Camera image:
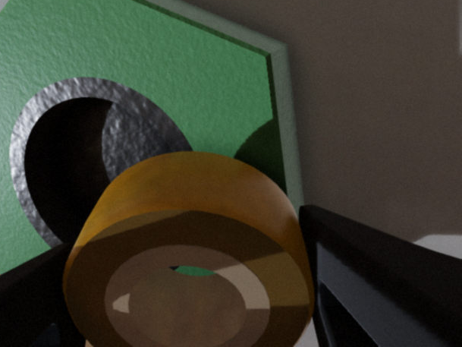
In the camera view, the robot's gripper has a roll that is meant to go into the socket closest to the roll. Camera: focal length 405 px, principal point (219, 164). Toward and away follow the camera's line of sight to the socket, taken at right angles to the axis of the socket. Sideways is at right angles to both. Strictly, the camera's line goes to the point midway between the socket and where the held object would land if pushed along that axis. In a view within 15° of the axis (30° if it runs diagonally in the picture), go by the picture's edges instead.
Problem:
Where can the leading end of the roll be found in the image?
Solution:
(196, 240)
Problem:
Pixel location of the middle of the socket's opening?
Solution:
(101, 188)
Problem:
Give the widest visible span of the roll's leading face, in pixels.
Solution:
207 px
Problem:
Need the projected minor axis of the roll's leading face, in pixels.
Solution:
163 px
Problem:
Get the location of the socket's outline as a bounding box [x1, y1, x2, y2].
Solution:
[24, 97, 187, 268]
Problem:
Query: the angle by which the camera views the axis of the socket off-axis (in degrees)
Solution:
41°
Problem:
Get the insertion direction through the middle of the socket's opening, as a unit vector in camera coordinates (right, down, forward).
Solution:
[0.29, -0.34, 0.90]
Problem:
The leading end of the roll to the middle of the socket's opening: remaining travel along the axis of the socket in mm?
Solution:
8.7 mm
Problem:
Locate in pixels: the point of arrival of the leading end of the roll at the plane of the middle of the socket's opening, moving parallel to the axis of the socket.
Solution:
(209, 221)
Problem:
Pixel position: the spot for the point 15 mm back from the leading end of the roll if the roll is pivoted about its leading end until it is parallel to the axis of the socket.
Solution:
(167, 283)
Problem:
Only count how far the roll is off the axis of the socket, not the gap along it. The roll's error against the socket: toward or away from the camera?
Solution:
Toward
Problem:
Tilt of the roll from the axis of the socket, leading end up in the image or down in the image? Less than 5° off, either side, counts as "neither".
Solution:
up
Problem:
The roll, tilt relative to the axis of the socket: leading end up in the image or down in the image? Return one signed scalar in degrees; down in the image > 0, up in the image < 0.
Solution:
-16
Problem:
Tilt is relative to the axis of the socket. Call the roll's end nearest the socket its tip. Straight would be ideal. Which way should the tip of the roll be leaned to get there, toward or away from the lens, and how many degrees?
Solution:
Toward the lens, 4°
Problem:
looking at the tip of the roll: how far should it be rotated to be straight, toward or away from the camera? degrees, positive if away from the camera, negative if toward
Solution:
-4°
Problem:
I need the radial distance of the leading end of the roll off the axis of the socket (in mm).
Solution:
27.9 mm
